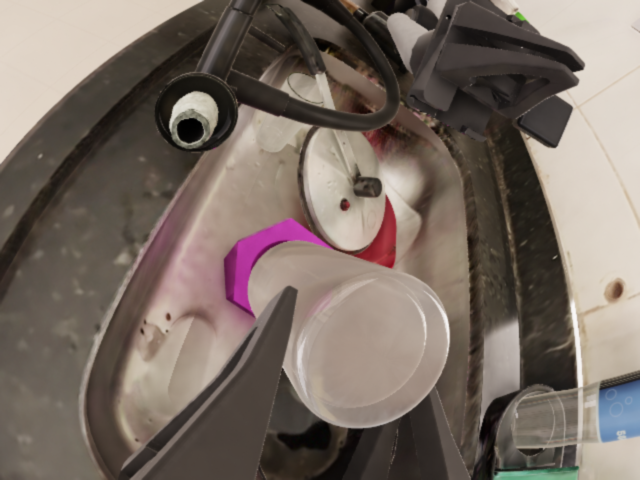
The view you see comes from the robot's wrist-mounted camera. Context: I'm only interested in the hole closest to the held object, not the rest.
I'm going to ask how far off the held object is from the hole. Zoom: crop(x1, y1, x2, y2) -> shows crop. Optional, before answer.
crop(170, 190, 400, 420)
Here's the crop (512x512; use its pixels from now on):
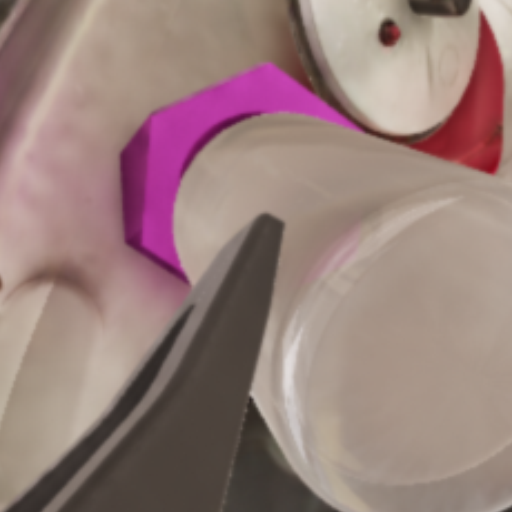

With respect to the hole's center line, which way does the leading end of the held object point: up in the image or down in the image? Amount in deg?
0 degrees

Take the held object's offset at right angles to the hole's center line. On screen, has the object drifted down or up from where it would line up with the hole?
Up

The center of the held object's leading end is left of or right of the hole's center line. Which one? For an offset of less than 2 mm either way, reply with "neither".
Left

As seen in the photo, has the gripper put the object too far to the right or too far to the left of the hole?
It has put it too far to the left.

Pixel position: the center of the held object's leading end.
(282, 222)

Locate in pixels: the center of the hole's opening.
(257, 191)

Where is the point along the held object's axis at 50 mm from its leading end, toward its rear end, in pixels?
(326, 269)

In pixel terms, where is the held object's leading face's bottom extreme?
(284, 325)

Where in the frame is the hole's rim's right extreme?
(334, 188)

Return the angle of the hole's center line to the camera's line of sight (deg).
13 degrees

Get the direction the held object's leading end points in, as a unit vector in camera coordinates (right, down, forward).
[-0.25, -0.05, 0.97]

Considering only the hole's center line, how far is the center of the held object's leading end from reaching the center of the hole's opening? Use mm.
Can't tell exactly when looking along the axis: probably 85 to 116 mm. A look from the side would help.

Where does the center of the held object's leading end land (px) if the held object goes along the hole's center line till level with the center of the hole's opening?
(240, 171)
